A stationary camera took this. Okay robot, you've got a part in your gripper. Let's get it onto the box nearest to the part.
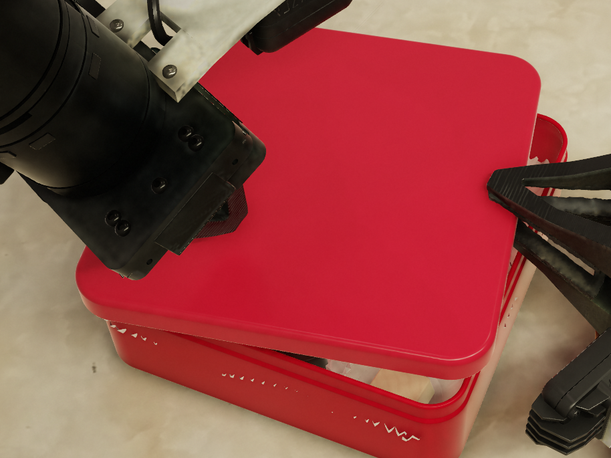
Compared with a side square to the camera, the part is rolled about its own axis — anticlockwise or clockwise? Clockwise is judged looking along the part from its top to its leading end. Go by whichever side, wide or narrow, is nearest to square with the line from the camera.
Clockwise

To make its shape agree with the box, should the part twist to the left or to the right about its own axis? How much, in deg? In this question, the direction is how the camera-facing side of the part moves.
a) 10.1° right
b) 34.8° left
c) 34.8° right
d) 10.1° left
d

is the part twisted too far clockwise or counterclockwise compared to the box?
counterclockwise

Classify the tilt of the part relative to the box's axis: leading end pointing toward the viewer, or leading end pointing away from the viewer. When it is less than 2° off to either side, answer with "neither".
neither

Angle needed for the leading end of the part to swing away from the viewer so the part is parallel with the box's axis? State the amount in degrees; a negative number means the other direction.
0.6

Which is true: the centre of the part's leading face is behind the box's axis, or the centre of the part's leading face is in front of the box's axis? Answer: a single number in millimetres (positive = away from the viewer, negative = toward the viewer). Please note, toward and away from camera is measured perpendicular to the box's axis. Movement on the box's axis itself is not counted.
2.0

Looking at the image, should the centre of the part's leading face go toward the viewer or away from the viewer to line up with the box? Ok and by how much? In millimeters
Toward, 2.0 mm
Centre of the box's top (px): (341, 200)
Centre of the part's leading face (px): (324, 186)
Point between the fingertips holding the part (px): (493, 196)
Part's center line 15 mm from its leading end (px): (322, 166)
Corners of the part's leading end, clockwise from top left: (196, 28), (543, 78), (487, 388), (67, 314)
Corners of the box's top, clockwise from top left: (254, 29), (576, 123), (453, 420), (78, 286)
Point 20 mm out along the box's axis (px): (340, 173)
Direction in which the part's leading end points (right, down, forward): [0.00, 0.61, 0.79]
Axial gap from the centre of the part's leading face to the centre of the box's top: 8.5 mm
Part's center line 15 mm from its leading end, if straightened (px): (323, 166)
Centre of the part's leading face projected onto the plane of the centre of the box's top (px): (325, 198)
